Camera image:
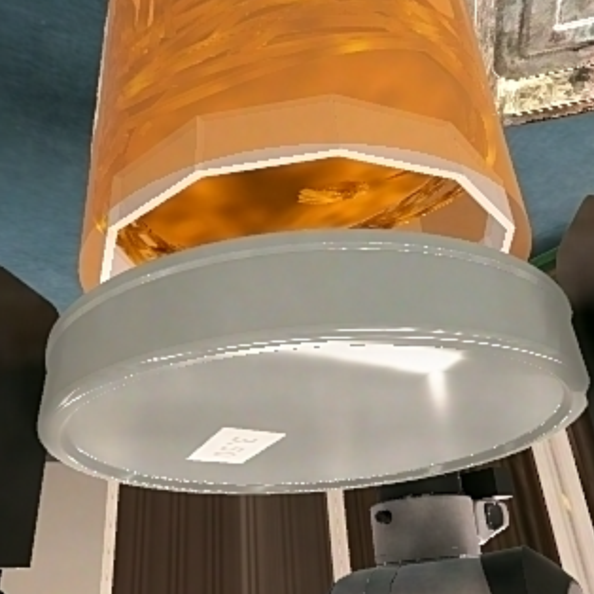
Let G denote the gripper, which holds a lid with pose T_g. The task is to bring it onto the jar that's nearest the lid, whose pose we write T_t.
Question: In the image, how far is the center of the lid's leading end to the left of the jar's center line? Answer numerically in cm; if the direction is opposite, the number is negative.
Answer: +0.04
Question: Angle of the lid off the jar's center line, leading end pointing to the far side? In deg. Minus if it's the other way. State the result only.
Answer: +1.8
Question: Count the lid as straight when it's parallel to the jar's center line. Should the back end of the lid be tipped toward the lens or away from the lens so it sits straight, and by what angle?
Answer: Away from the lens, 1.8°
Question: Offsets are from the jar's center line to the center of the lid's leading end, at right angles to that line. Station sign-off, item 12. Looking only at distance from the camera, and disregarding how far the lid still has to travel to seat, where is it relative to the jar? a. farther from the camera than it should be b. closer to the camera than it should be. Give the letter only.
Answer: b
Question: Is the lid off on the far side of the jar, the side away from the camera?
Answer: No
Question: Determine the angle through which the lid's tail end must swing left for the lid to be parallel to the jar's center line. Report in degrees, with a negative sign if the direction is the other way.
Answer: -0.9
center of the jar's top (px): (310, 283)
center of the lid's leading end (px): (316, 368)
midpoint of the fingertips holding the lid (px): (291, 237)
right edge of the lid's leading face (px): (557, 350)
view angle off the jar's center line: 62.3°
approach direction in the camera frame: [-0.09, -0.88, 0.46]
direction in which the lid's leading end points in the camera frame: [-0.08, -0.87, 0.49]
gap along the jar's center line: 1.87 cm
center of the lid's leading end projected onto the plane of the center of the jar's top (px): (308, 274)
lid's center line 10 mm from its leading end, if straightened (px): (321, 425)
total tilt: 2.0°
